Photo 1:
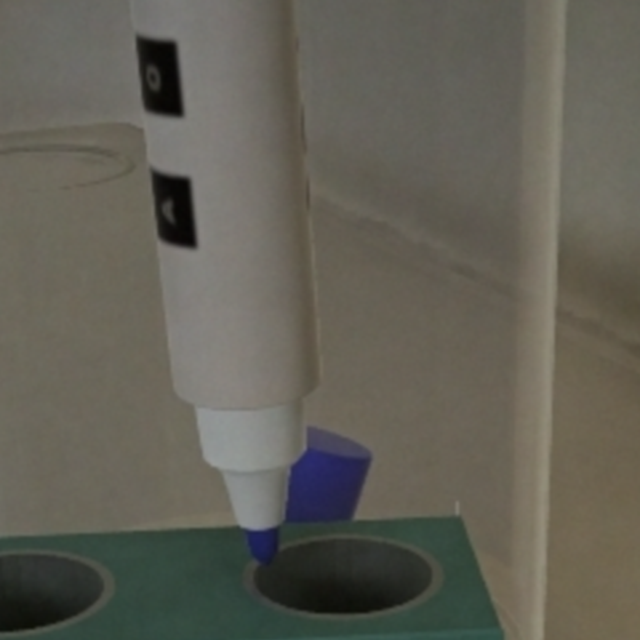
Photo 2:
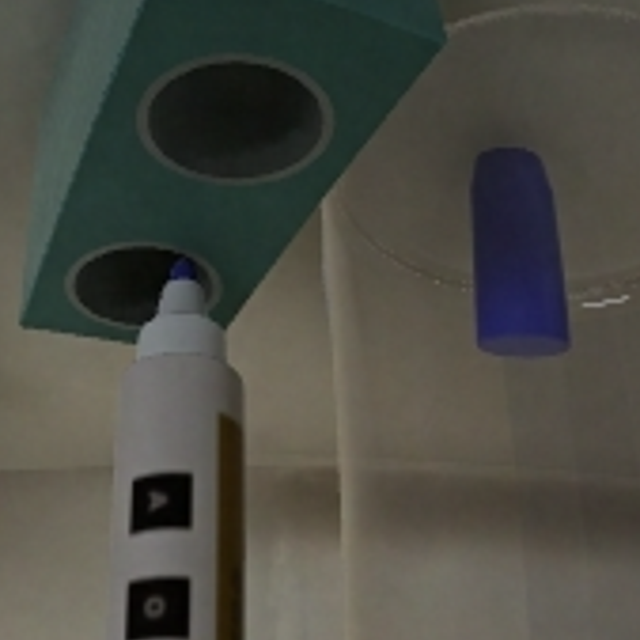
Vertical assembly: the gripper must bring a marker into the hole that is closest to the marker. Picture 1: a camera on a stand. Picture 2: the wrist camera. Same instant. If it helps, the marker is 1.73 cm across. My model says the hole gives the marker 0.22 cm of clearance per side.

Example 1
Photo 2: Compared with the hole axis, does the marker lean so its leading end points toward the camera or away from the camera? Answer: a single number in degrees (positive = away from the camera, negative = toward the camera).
+3
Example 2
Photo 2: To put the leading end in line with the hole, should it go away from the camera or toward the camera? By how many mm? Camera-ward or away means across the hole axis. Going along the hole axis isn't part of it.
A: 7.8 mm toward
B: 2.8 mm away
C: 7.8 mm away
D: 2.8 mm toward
C
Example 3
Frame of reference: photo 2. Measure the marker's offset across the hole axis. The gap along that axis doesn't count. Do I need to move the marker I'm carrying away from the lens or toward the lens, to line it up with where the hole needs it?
I need to move it away from the lens.
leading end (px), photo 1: (265, 564)
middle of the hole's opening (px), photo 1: (343, 575)
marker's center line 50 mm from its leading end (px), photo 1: (227, 154)
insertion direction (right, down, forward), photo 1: [0.01, 0.90, 0.44]
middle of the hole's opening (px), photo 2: (143, 288)
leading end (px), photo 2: (183, 261)
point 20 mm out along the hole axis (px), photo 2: (140, 394)
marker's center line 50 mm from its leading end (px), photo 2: (177, 559)
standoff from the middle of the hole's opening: 0.4 mm
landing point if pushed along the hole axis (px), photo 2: (183, 259)
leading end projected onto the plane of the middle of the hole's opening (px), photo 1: (265, 566)
